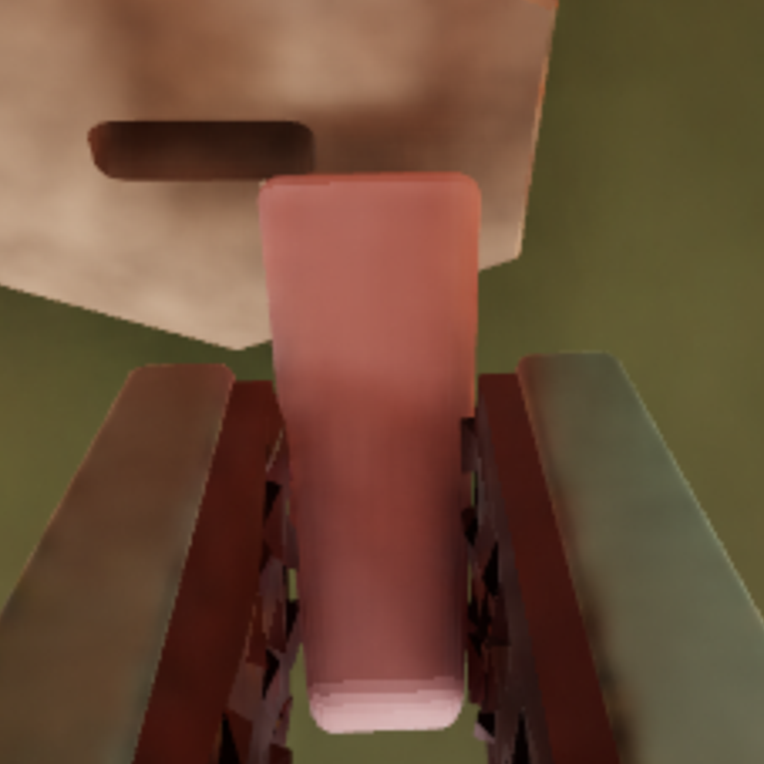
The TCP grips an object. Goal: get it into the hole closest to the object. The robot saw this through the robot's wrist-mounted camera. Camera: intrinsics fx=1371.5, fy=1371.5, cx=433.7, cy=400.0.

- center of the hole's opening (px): (204, 151)
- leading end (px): (368, 188)
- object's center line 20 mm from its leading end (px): (379, 475)
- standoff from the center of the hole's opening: 5.6 mm
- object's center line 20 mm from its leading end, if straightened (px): (373, 474)
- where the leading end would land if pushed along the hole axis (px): (367, 119)
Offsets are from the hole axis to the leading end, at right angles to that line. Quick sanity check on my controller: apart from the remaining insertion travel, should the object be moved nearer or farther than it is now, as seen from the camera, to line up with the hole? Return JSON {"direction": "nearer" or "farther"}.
{"direction": "farther"}
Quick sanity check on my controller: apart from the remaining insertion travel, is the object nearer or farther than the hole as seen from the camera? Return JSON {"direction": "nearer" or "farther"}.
{"direction": "nearer"}
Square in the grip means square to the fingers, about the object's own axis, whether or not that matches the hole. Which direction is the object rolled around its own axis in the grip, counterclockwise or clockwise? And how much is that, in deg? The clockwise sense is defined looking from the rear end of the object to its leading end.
clockwise, 1 degree
